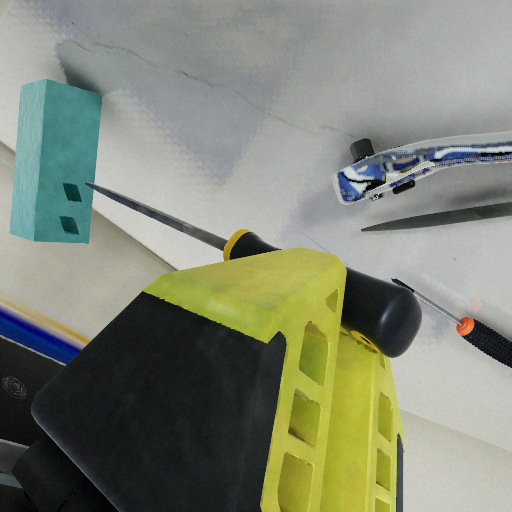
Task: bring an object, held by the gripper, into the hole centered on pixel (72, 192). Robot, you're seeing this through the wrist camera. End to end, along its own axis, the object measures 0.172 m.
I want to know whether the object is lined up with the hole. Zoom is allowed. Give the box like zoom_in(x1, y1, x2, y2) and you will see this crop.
zoom_in(30, 130, 140, 240)
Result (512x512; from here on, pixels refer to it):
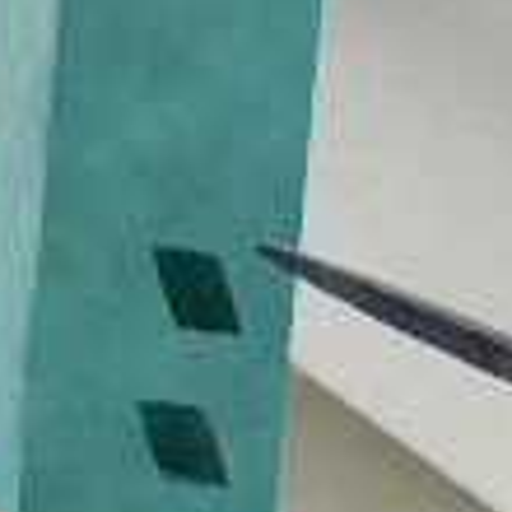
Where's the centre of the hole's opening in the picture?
(197,291)
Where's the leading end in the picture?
(260,246)
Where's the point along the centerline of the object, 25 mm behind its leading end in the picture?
(370,296)
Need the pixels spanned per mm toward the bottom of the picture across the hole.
9.0
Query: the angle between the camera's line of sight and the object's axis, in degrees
25
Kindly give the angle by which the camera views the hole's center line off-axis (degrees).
24
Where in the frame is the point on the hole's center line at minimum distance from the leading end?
(301,305)
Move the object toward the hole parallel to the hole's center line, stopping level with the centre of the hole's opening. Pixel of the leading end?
(157,236)
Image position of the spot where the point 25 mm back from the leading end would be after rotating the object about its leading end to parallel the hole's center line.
(382,257)
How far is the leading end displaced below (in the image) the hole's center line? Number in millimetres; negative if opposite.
-5.5
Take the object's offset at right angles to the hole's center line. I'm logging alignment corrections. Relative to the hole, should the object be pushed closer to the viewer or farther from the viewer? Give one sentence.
It should be pushed farther from the viewer.
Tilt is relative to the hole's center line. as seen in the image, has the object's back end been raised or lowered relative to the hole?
it's been lowered.
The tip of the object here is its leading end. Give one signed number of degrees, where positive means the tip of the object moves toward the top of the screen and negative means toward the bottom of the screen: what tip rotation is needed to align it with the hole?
-9
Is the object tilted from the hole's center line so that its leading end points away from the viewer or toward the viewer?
away
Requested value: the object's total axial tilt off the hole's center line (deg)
9
